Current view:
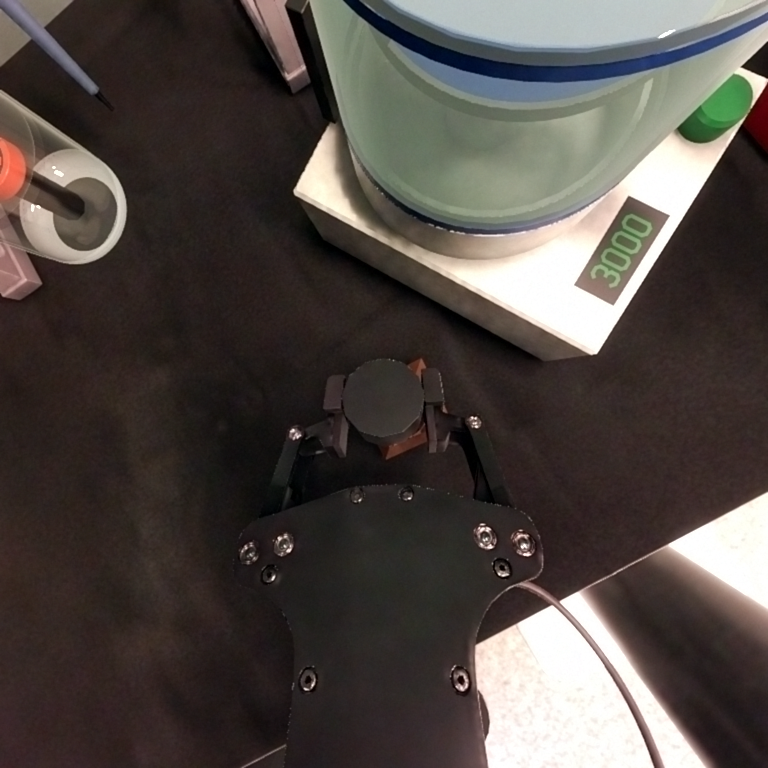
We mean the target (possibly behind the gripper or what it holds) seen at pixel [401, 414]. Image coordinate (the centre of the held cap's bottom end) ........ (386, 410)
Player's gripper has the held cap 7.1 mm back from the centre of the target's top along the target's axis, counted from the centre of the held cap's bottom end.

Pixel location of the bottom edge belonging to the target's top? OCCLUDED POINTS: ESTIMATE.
(401, 438)
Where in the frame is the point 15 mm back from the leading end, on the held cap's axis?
(383, 400)
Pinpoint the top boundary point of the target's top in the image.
(401, 390)
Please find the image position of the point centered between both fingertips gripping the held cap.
(384, 389)
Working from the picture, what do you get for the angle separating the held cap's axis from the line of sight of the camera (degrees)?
17
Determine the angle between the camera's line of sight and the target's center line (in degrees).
7
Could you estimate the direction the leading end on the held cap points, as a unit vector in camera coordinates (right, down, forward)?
[0.09, 0.37, 0.92]
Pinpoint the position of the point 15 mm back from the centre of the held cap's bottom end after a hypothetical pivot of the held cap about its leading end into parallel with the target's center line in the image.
(383, 414)
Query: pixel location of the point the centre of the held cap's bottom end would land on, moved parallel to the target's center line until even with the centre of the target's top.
(388, 409)
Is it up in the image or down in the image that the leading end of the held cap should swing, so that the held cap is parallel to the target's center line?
up
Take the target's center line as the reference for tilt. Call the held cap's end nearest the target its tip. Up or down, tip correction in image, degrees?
Up 23°
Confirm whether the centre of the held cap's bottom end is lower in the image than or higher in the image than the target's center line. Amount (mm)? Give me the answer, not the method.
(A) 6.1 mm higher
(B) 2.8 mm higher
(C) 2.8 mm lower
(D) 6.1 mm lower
B
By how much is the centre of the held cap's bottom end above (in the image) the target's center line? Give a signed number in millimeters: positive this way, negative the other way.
2.8
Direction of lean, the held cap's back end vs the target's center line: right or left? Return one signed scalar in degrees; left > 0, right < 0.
0
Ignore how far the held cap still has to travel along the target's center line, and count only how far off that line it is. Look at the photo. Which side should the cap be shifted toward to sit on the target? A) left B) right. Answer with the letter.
B
